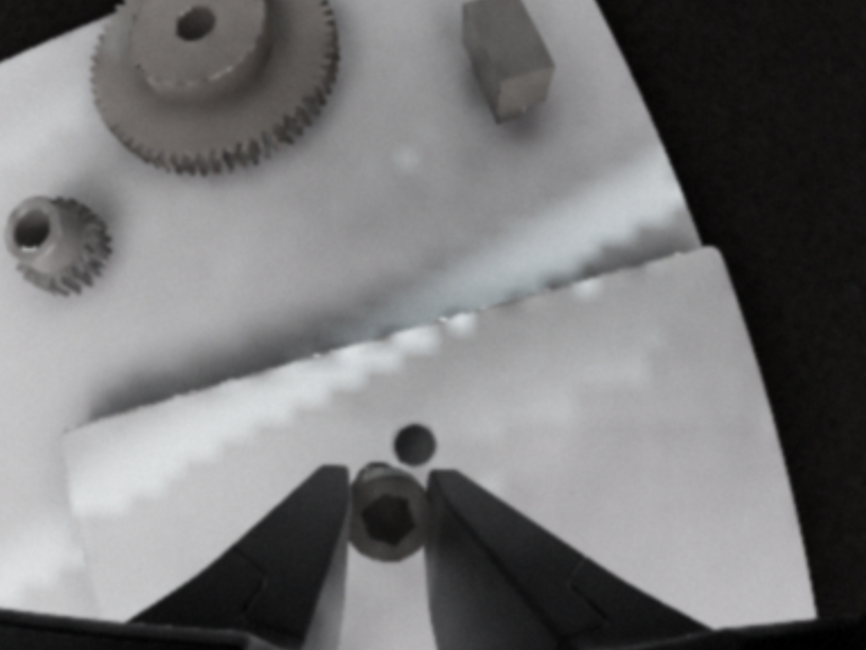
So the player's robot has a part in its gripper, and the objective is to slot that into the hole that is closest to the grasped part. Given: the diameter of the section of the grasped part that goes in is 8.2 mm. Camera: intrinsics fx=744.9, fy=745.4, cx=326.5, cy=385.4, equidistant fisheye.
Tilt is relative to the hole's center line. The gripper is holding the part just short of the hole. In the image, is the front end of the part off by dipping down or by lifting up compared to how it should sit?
up
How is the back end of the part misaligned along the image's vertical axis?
Tilted down
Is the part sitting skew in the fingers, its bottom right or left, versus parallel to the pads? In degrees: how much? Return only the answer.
Right, 1°
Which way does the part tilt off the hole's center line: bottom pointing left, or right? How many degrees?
Left, 7°
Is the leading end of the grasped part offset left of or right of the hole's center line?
Left
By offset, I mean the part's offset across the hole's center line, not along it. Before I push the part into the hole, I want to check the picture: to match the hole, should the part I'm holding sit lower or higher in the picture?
higher
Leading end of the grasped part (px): (377, 484)
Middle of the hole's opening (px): (413, 442)
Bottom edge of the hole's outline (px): (413, 465)
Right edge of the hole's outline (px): (436, 442)
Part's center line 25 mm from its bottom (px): (387, 514)
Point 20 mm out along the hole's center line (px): (411, 438)
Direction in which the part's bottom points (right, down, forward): [0.01, -0.04, 1.00]
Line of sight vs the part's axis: 11°
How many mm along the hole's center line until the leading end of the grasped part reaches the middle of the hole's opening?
Unclear from nearly end-on: about 4 to 20 mm. A side view would settle it.
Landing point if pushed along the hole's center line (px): (382, 482)
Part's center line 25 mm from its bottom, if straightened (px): (365, 487)
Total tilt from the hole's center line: 12°
